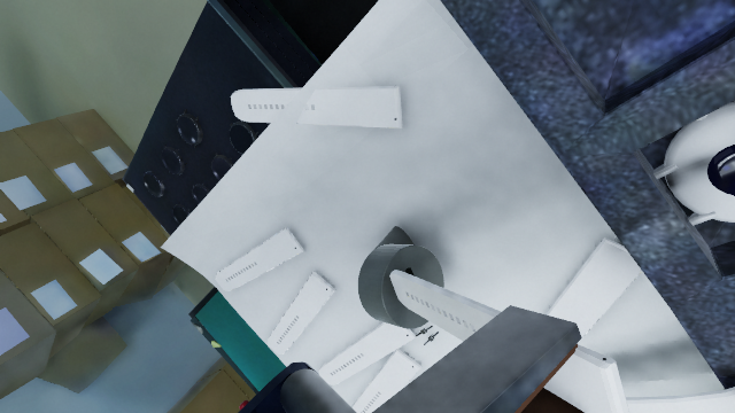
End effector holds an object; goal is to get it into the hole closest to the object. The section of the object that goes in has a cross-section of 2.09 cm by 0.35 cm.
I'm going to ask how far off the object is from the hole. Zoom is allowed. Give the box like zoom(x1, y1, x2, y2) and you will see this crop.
zoom(300, 160, 540, 400)
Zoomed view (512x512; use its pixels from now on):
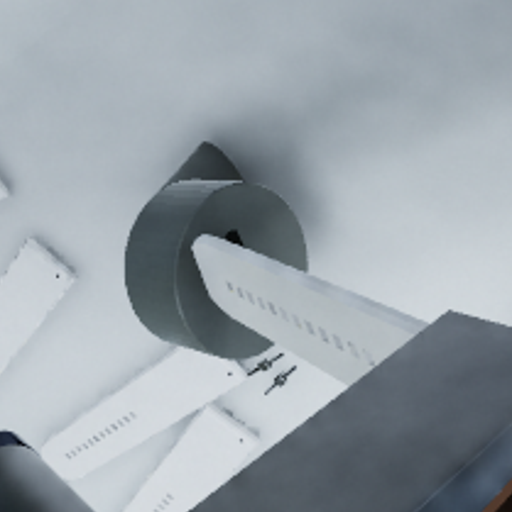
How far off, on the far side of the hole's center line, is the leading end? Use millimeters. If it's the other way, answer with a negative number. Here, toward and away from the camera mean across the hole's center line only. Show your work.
Leading end at (202, 266), hole at (246, 270)
Gap along the axis ≈ 0.8 mm
Pushed straight in, it lands at (200, 266)
Its miss has a component of 45.7 px nearer to the camera
Scale that way ≈ 3.14 px/mm
Offset = 45.7 / 3.14 = 14.6 mm
Answer: -14.6
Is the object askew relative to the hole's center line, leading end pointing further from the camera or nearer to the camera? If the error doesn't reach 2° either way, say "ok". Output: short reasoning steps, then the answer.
Leading end at (202, 266)
50 mm back along its center line: (322, 327)
If it were straight, that would be at (366, 293)
The difference has a component of 34.1 px nearer to the camera
At about 3.64 px/mm, that's 34.1 / 3.64 = 9.4 mm
Its tail end leans asin(9.4 / 50) = 11° that way, so its leading end points further from the camera
Answer: further
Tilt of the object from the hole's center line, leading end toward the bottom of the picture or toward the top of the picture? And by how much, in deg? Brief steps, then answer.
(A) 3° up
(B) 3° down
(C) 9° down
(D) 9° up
Leading end at (202, 266)
50 mm back along its center line: (322, 327)
If it were straight, that would be at (366, 293)
The difference has a component of 40.4 px toward the bottom of the picture
At about 5.41 px/mm, that's 40.4 / 5.41 = 7.5 mm
Its tail end leans asin(7.5 / 50) = 9° that way, so its leading end points toward the top of the picture
Answer: D
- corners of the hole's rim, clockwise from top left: (221, 238), (235, 226), (269, 301), (256, 313)
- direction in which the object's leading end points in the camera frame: [-0.38, -0.05, 0.92]
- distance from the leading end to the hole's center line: 14.6 mm
